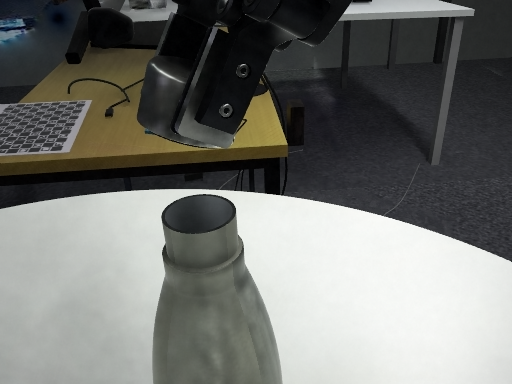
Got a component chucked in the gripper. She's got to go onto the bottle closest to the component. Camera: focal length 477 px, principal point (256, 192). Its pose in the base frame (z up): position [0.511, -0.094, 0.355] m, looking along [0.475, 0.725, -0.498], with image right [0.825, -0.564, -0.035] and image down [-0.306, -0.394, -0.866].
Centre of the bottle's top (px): (198, 212)
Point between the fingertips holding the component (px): (176, 123)
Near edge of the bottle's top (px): (201, 233)
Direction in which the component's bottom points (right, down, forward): [-0.28, 0.90, 0.34]
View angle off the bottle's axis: 58°
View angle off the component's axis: 75°
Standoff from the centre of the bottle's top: 35 mm
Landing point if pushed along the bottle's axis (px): (193, 206)
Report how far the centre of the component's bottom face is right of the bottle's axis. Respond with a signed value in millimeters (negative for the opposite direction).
-2
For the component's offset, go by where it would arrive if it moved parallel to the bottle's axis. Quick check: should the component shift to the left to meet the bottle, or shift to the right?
It should shift to the right.
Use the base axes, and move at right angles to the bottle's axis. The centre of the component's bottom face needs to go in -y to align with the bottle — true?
Yes
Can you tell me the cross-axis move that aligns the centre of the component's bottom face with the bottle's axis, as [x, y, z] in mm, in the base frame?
[-0.6, -5.6, 0.0]
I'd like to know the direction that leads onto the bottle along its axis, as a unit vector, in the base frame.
[0.00, 0.00, -1.00]
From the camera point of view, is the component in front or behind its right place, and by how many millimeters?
Behind, 5 mm
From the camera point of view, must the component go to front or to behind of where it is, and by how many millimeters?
To front, 5 mm
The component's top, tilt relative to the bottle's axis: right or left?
Right
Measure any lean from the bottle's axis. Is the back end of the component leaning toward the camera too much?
No
